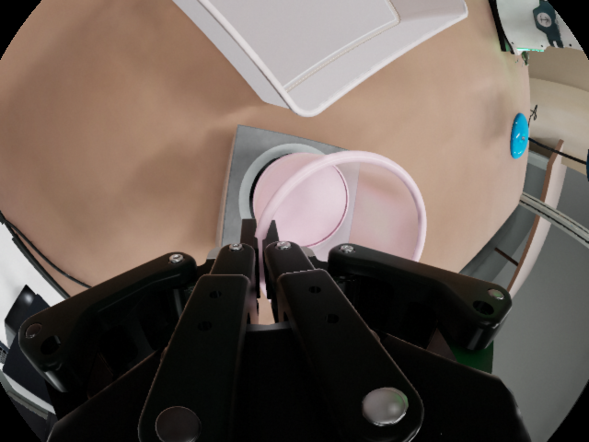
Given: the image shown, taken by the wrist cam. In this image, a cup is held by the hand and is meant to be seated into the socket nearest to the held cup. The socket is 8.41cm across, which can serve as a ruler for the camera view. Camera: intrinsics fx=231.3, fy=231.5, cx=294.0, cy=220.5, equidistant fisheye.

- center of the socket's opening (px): [296, 201]
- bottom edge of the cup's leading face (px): [291, 247]
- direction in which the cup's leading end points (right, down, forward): [-0.22, -0.31, 0.93]
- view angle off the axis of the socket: 21°
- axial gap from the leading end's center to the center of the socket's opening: 11 mm
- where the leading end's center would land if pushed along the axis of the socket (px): [297, 201]
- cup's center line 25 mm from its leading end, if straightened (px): [314, 204]

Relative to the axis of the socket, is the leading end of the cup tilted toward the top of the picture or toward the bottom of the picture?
up

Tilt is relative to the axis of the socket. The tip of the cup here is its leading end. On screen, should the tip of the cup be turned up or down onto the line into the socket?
down

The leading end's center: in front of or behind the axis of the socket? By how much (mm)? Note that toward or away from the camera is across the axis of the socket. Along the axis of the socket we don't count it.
1 mm behind

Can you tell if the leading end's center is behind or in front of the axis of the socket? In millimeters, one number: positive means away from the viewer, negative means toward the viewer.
1

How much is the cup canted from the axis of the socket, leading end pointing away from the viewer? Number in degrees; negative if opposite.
5

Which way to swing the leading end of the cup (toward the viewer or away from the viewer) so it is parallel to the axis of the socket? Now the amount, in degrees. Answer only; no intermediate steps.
5° toward

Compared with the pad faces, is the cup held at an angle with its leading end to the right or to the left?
left
